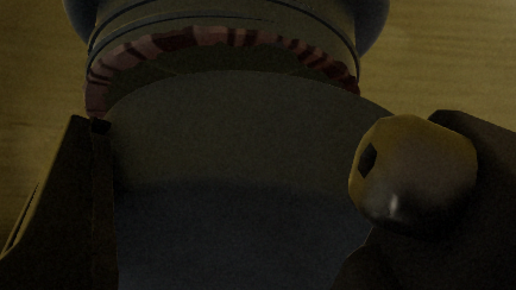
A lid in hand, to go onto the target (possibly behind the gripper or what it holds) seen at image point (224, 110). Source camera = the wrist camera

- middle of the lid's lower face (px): [268, 169]
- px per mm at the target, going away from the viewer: 3.5
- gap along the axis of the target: 6.0 mm
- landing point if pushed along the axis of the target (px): [268, 133]
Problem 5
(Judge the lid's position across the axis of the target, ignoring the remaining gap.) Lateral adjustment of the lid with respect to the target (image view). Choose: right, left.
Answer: Left
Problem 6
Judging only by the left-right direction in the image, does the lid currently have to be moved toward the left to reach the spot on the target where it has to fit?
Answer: Yes
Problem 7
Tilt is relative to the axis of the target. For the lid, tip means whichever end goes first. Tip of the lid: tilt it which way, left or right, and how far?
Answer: 7° to the left
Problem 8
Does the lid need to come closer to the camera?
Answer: Yes.
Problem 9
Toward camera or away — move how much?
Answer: 6.8 mm toward the camera.
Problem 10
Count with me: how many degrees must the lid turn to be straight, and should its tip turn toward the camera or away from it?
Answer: 3 degrees, toward the camera.
